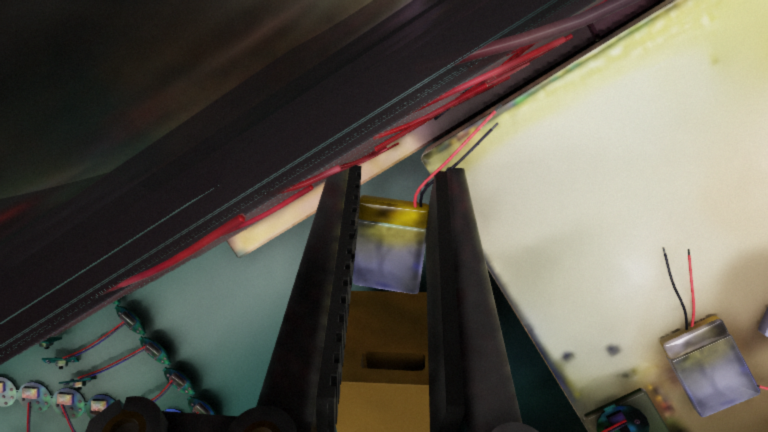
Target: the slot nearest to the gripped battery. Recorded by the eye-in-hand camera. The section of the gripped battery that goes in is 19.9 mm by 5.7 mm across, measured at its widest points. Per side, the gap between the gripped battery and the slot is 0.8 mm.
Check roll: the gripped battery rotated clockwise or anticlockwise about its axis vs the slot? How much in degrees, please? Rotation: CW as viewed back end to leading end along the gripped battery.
3 deg clockwise
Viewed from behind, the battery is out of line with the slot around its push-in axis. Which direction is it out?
Clockwise
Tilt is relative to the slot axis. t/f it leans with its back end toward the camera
false
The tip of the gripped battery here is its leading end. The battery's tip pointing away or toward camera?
toward
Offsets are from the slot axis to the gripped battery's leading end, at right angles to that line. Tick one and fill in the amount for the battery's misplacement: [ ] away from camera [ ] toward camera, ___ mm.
Away from camera, 2 mm
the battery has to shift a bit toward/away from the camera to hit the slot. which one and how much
toward, 2 mm
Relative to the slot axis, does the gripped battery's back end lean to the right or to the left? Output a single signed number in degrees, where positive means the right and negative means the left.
8
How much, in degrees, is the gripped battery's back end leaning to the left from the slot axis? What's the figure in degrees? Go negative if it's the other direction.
-8
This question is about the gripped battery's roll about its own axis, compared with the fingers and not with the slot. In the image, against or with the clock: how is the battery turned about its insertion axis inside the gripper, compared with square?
with the clock
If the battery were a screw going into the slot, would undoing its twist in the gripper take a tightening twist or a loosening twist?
It would take a loosening twist of 7 degrees.
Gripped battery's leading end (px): x=386, y=285
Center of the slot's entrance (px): x=392, y=361
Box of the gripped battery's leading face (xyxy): [351, 274, 419, 296]
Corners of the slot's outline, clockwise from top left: x=362, y=351, x=425, y=353, x=424, y=371, x=359, y=368
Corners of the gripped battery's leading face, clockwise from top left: x=355, y=274, x=419, y=284, x=418, y=296, x=351, y=285
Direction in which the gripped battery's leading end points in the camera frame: [-0.08, 0.85, 0.52]
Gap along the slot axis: 33 mm
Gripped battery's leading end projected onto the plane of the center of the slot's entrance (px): x=392, y=356
